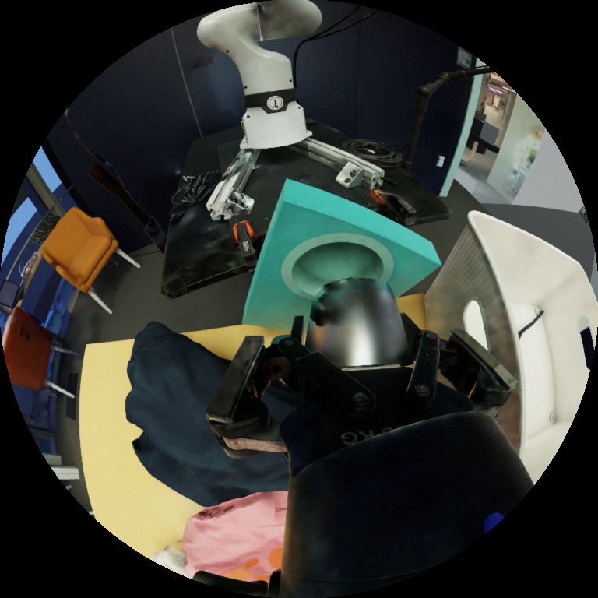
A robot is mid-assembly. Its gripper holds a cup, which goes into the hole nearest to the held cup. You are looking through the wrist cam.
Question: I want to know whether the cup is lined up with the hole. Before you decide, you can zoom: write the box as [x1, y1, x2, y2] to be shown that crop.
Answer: [240, 190, 440, 390]
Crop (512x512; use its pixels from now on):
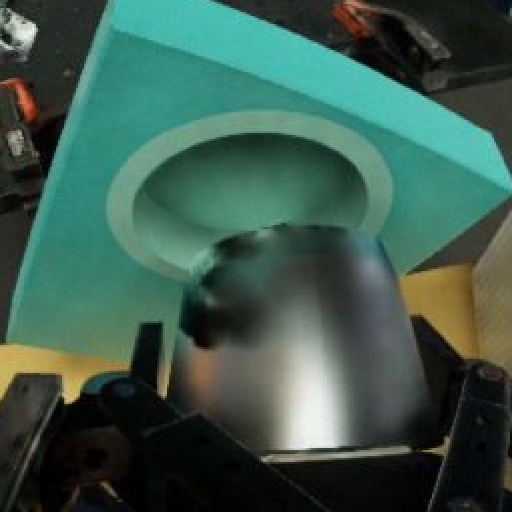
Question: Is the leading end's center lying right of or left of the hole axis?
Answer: Right
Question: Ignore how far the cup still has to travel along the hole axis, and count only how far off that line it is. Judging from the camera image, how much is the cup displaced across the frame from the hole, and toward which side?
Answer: 9.4 mm toward the right
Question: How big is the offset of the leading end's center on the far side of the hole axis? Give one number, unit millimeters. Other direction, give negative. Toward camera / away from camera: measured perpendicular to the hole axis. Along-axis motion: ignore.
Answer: 12.1
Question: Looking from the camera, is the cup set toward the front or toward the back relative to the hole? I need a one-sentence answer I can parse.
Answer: It is set toward the back.
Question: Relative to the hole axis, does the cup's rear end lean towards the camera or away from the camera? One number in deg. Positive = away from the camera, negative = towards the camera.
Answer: 13.2
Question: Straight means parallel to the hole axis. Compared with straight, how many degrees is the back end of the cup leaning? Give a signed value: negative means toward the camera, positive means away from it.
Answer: +13.2°
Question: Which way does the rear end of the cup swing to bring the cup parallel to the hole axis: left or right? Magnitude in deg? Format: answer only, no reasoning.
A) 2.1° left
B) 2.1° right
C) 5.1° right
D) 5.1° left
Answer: B
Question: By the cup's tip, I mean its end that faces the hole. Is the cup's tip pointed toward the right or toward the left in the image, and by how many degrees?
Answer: Toward the right, 2.1°
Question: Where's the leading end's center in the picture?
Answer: (288, 258)
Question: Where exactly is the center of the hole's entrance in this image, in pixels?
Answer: (251, 217)
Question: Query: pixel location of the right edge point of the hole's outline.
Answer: (367, 205)
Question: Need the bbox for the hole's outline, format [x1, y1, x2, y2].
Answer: [133, 133, 368, 277]
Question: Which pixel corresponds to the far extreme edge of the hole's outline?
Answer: (260, 276)
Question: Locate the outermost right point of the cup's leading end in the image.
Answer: (383, 252)
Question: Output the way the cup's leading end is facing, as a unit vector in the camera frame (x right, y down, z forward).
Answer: [0.00, -0.96, 0.28]
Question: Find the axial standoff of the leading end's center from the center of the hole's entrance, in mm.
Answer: 7.4 mm
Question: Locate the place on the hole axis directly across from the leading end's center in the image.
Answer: (253, 239)
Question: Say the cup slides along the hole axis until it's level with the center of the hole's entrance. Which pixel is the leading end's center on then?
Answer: (285, 237)
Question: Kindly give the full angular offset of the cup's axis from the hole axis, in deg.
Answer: 13.4°
